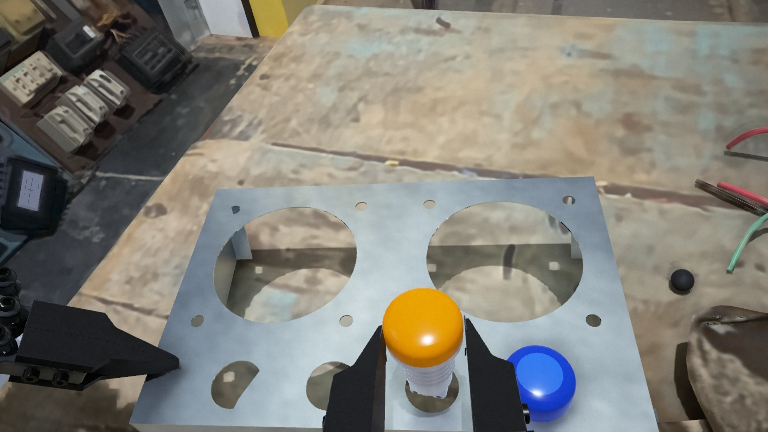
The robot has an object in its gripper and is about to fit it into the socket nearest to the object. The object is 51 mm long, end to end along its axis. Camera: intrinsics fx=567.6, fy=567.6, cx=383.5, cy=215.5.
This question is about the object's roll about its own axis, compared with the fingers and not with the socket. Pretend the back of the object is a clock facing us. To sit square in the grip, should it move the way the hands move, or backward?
It should move backward, 15°.
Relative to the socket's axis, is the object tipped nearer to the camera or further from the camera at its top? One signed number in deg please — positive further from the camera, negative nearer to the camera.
0
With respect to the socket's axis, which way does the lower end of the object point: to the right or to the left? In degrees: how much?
0°
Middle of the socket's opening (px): (431, 386)
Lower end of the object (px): (430, 384)
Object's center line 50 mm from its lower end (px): (421, 316)
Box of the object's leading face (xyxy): [410, 367, 450, 401]
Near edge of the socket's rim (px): (435, 412)
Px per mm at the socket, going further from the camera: 2.4
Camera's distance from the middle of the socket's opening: 23.7 cm
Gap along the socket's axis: 3 mm
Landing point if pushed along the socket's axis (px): (431, 387)
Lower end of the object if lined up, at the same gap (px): (431, 383)
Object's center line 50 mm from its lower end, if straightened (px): (422, 315)
